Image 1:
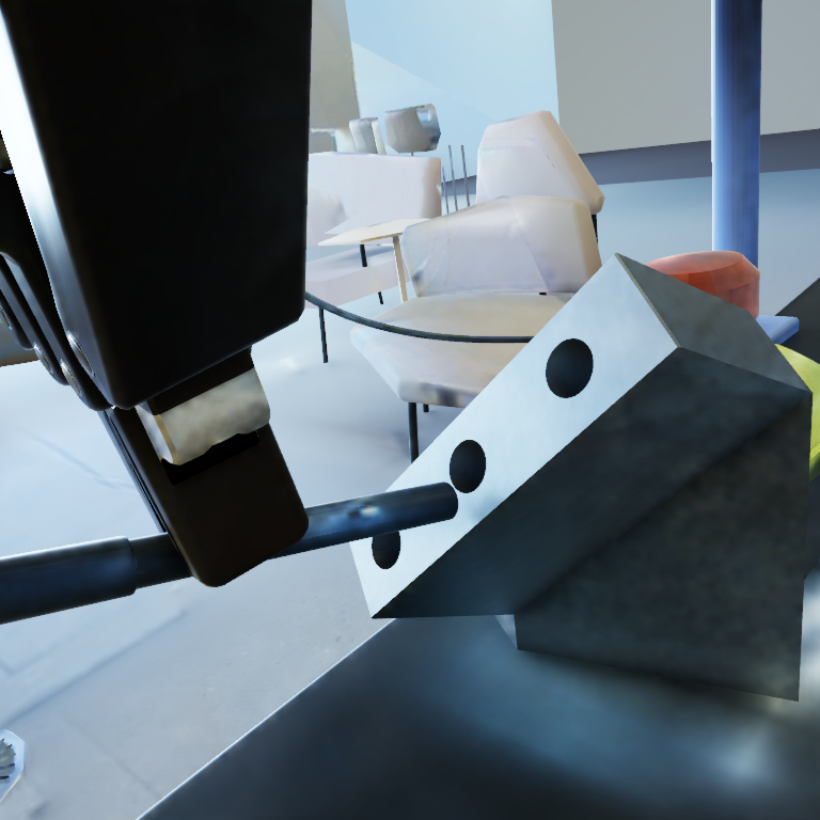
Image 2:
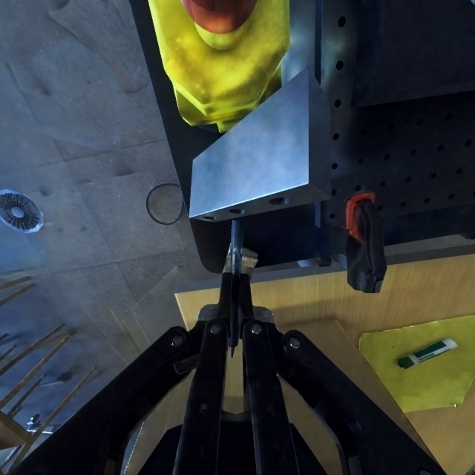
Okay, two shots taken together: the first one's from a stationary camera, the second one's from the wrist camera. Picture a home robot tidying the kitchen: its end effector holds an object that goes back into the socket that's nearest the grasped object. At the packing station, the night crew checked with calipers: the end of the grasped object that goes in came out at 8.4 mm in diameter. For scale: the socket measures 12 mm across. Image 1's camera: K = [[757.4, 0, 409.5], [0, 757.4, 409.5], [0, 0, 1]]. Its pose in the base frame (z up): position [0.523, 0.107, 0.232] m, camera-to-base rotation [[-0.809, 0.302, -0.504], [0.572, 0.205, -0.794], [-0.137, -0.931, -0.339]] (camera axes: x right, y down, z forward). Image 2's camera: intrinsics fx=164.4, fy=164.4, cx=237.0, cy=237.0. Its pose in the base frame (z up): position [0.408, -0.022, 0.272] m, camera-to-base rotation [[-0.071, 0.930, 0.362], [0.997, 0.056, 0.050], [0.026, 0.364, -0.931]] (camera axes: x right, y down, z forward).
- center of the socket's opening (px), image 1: (467, 466)
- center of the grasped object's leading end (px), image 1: (447, 500)
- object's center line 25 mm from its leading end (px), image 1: (349, 520)
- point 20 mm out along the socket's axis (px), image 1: (396, 456)
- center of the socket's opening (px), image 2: (237, 211)
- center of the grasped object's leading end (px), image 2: (238, 220)
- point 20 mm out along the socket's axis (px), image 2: (236, 240)
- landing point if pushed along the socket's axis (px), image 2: (238, 214)
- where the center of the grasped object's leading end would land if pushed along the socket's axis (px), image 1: (461, 501)

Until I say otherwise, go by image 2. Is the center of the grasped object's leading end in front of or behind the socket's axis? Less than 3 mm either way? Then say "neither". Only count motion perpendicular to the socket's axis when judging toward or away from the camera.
behind

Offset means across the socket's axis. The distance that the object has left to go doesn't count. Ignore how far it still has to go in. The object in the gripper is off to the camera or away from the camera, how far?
Away from the camera, 8 mm.

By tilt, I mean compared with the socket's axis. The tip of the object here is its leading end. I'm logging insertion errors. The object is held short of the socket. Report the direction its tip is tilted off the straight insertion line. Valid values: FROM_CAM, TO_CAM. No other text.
TO_CAM

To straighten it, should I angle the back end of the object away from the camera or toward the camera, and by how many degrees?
Toward the camera, 13.6 degrees
